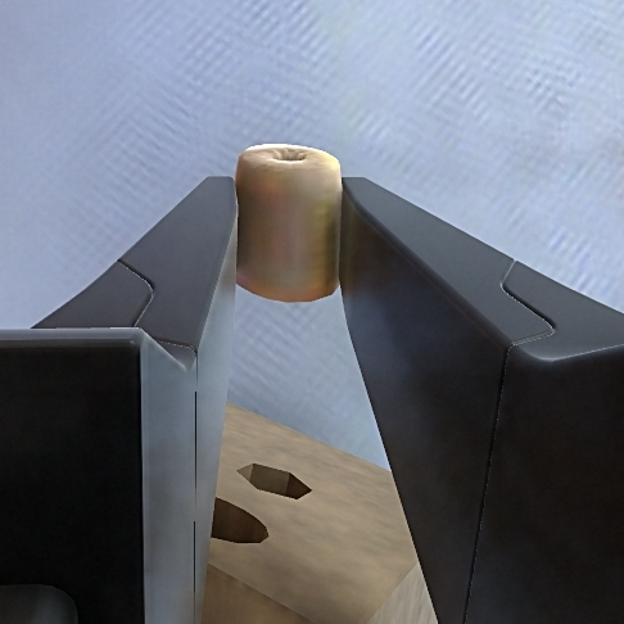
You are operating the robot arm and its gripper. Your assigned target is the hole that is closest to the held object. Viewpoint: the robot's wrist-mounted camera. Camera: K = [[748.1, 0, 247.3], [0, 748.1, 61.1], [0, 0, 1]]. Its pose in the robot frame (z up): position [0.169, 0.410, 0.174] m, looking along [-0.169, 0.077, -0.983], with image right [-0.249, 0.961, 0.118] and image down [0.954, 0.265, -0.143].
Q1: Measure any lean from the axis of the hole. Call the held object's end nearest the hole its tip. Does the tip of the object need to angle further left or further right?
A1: Further left
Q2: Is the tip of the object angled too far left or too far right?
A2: Too far right
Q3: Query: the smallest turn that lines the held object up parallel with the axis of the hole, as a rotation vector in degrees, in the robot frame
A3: [0, -23, -15]
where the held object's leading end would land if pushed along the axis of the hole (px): [226, 517]
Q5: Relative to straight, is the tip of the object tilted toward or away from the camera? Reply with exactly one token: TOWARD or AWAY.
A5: AWAY
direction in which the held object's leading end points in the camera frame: [-0.03, 0.97, 0.26]
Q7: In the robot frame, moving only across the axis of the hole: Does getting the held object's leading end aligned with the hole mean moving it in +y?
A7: no
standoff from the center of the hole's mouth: 33.1 mm
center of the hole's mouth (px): [208, 513]
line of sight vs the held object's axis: 59.1°
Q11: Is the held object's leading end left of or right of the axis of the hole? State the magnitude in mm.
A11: 2.5 mm right
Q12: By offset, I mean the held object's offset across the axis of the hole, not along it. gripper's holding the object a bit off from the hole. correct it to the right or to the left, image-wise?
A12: to the left
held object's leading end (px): [283, 280]
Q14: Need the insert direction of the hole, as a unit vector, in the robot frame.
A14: [1.00, 0.00, 0.00]
